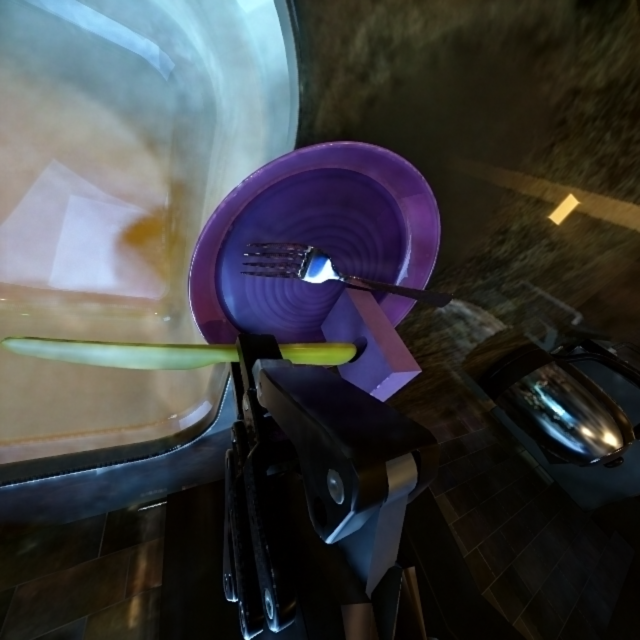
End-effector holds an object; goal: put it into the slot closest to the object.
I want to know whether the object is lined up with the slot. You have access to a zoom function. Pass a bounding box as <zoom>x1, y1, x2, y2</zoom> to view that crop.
<zoom>270, 300, 390, 420</zoom>
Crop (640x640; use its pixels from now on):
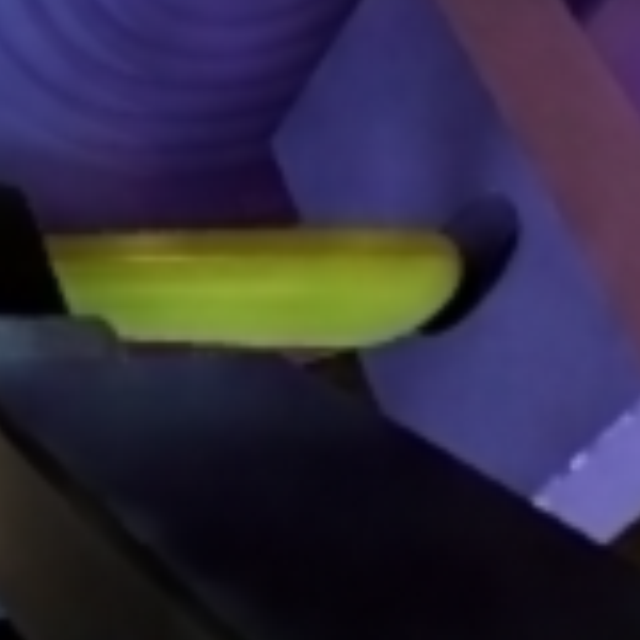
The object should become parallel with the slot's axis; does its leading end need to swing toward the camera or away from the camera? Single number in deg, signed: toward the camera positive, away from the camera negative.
-1
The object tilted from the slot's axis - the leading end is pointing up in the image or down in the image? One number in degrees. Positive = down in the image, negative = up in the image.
1
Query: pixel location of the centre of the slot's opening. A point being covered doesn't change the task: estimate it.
[460, 264]
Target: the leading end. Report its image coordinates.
[446, 288]
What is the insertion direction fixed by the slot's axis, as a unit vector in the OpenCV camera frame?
[0.85, 0.07, 0.52]
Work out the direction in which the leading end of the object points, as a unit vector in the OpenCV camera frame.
[0.86, 0.08, 0.50]
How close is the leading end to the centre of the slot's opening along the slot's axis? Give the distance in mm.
1 mm
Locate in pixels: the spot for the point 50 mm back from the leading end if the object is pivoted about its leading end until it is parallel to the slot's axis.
[124, 292]
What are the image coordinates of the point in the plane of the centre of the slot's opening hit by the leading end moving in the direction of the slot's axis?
[454, 288]
